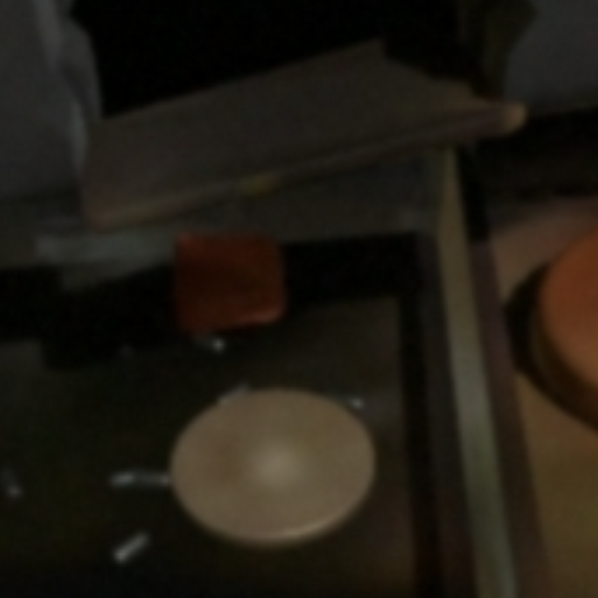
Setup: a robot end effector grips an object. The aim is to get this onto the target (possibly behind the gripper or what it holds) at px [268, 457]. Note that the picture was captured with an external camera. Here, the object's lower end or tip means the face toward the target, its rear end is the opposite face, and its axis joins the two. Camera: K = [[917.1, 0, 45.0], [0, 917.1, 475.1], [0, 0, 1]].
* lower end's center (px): (273, 142)
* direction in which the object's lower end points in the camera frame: [0.25, 0.67, 0.69]
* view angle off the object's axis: 62 degrees
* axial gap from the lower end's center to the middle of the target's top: 32.0 mm
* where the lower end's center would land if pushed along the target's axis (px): (296, 429)
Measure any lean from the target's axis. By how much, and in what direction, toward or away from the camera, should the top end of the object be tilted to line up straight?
2° toward the camera
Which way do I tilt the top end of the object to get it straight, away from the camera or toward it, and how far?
Toward the camera, 2 degrees
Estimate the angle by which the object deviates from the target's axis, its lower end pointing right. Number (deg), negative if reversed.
0
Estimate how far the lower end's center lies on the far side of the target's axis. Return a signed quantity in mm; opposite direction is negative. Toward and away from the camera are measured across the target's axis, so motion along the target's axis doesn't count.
3.4
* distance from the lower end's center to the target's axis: 4.5 mm
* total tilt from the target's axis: 2 degrees
